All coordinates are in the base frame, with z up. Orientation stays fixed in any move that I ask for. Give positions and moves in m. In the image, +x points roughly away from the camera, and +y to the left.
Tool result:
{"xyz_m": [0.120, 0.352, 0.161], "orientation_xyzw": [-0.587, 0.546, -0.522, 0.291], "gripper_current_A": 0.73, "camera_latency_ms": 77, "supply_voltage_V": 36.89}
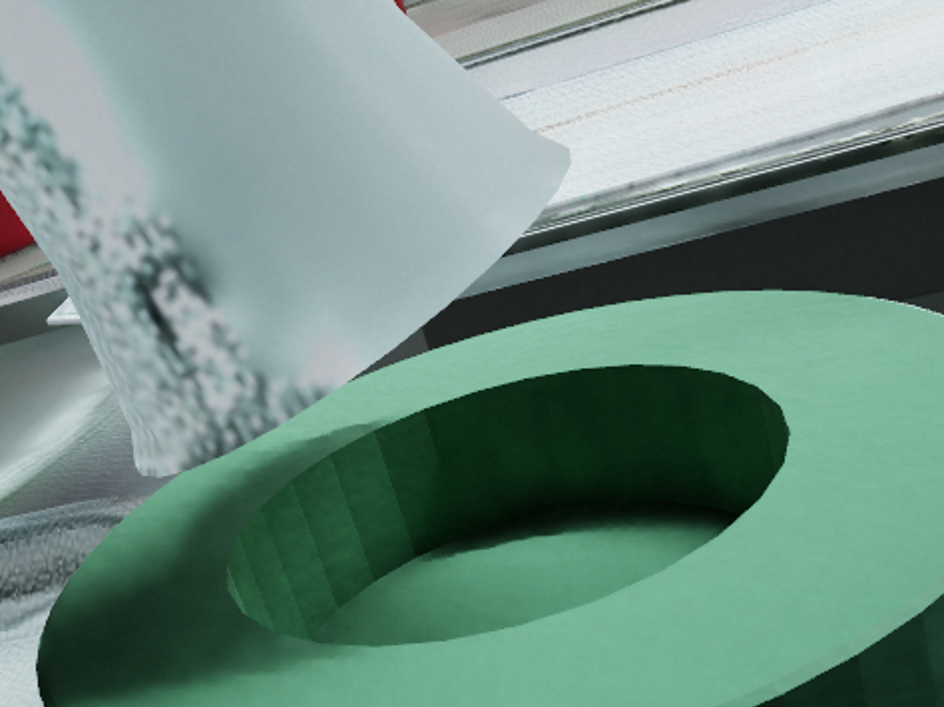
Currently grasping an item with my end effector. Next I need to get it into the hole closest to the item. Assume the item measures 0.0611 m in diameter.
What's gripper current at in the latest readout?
0.73 A
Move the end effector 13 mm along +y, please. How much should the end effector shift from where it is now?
[0.000, 0.013, 0.000]
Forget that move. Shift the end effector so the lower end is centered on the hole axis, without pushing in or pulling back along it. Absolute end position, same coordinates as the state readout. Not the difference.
[0.109, 0.342, 0.161]
